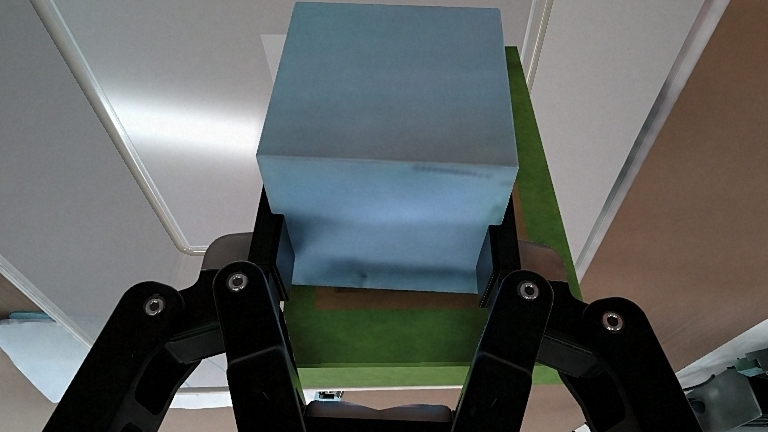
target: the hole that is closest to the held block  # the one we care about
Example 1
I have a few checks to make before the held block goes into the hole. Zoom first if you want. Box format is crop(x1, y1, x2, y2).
crop(260, 0, 660, 400)
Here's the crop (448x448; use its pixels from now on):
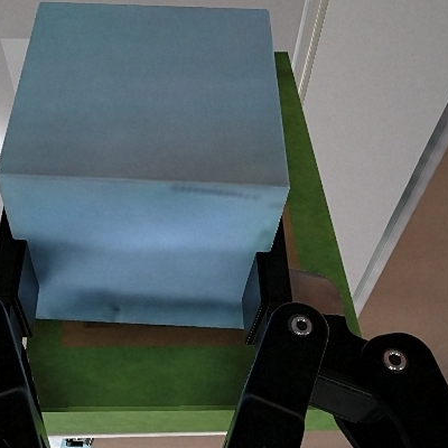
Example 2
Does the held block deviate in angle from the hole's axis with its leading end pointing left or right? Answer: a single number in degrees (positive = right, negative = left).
0
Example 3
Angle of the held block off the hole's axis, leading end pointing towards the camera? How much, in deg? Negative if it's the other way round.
-1
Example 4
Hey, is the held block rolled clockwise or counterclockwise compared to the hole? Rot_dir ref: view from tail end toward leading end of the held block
Clockwise
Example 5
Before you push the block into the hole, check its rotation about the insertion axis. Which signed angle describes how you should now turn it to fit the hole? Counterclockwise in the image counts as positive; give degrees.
+4°
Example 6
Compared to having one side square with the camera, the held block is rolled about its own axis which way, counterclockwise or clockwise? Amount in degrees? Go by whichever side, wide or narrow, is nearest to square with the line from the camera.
Clockwise, 2°
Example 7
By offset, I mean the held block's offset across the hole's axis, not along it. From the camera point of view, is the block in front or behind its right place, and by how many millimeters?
In front, 3.8 mm
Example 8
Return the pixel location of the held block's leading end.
[145, 238]
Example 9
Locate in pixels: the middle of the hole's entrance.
[182, 241]
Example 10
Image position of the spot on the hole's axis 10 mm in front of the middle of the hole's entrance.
[184, 222]
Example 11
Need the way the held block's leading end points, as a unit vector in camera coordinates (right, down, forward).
[0.00, 0.58, 0.81]
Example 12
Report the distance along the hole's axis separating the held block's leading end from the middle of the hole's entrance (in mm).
5.8 mm
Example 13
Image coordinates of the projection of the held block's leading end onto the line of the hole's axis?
[183, 230]
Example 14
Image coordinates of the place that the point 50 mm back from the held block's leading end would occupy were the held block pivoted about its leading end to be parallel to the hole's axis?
[148, 114]
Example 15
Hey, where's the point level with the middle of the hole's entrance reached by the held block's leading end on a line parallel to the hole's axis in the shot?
[145, 249]
